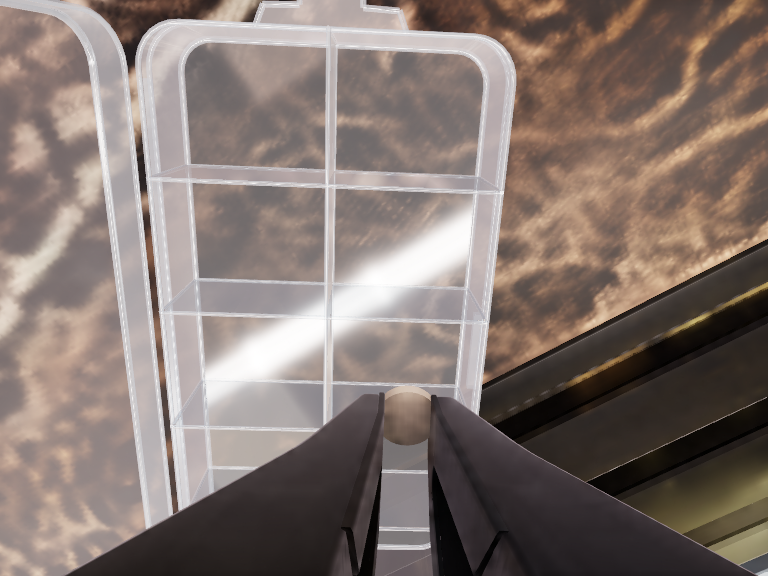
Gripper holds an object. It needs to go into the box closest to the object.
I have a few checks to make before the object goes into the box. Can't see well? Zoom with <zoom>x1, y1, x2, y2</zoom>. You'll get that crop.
<zoom>250, 290, 530, 570</zoom>
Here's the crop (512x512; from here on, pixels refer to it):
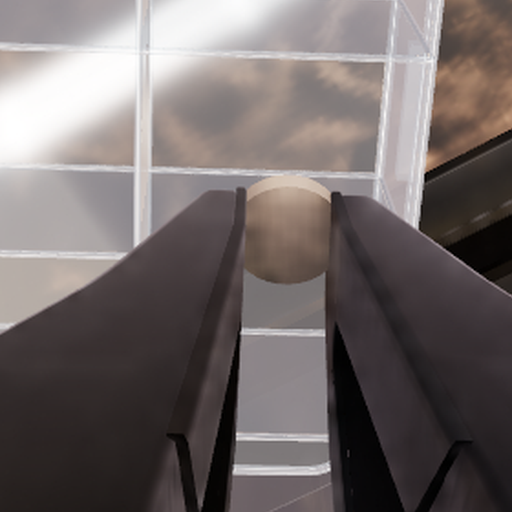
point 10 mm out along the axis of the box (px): [285, 210]
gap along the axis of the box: 2 mm
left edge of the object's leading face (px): [231, 222]
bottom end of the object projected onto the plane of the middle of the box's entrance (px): [285, 208]
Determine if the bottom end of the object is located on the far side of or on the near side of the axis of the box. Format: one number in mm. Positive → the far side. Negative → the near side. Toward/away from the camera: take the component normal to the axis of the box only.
+6
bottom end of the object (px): [286, 217]
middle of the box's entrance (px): [280, 160]
